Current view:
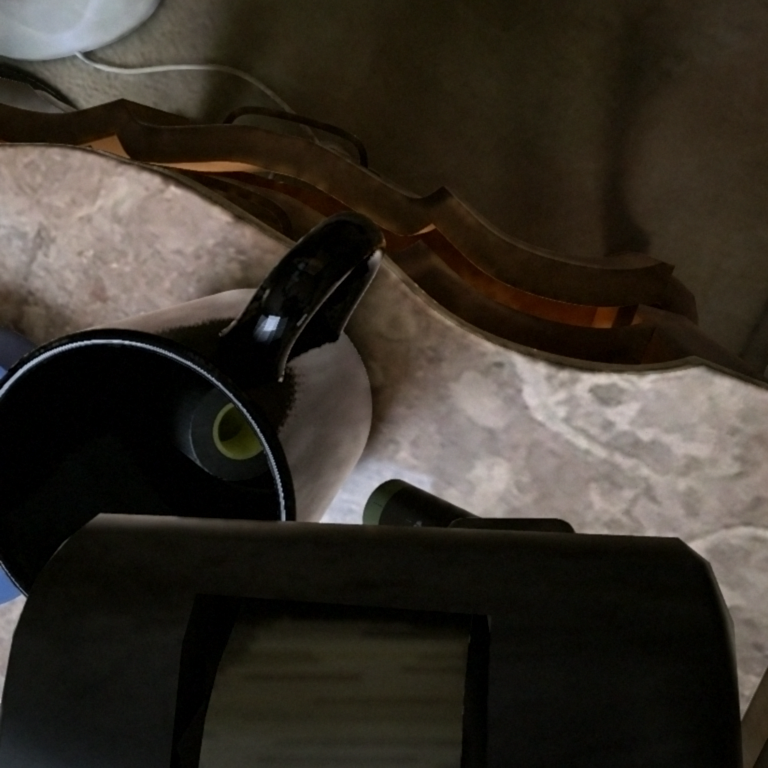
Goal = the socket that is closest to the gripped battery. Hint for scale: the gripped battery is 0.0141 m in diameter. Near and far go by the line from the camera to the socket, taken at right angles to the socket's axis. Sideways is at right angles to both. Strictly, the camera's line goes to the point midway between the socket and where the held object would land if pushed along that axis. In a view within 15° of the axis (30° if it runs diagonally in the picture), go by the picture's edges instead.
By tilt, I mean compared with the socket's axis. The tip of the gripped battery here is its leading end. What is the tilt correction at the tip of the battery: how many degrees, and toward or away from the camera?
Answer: 10.6° away from the camera

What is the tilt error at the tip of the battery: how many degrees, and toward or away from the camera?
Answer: 10.6° toward the camera

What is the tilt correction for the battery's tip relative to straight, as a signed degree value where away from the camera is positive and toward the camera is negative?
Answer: +10.6°

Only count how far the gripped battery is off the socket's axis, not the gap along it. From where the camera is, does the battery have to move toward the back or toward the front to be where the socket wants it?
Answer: front

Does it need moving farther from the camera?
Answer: No.

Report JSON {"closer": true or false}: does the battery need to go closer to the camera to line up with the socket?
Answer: {"closer": true}
